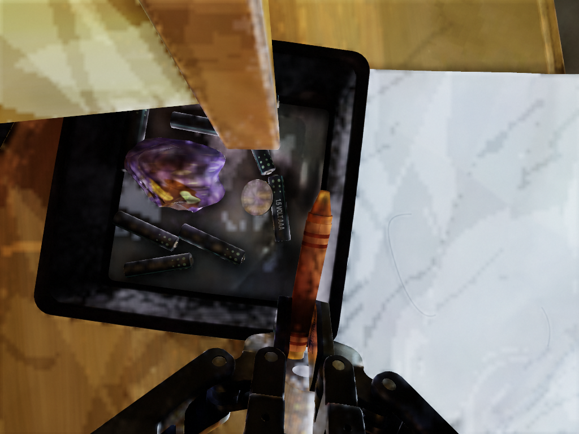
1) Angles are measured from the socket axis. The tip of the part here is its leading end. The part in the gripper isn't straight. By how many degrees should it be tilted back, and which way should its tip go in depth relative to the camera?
6°, tip away from the camera
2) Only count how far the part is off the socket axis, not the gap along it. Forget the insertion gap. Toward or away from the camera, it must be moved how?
Away from the camera
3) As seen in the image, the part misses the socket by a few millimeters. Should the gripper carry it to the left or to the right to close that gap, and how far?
To the right, 8 mm
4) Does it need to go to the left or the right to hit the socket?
right
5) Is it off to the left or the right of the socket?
left
